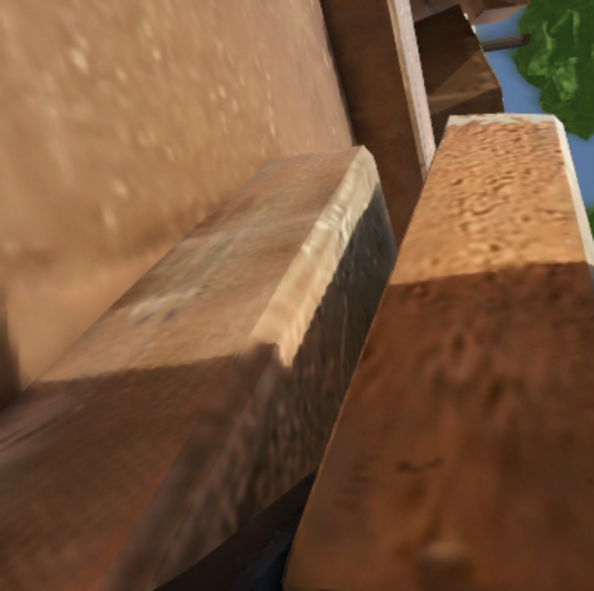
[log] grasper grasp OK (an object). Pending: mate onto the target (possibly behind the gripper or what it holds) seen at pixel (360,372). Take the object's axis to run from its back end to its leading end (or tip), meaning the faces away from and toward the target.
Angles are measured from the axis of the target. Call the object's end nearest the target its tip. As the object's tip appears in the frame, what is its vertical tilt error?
Tip tilted up
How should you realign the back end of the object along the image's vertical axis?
Tilt it up
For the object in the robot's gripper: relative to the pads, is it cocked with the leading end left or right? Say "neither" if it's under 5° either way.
left
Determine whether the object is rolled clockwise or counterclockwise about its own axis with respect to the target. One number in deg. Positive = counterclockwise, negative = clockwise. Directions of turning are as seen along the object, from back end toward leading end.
2
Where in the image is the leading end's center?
(426, 344)
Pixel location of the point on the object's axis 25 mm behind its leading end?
(500, 345)
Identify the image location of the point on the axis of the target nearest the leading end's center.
(428, 364)
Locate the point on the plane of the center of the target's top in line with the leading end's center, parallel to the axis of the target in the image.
(359, 352)
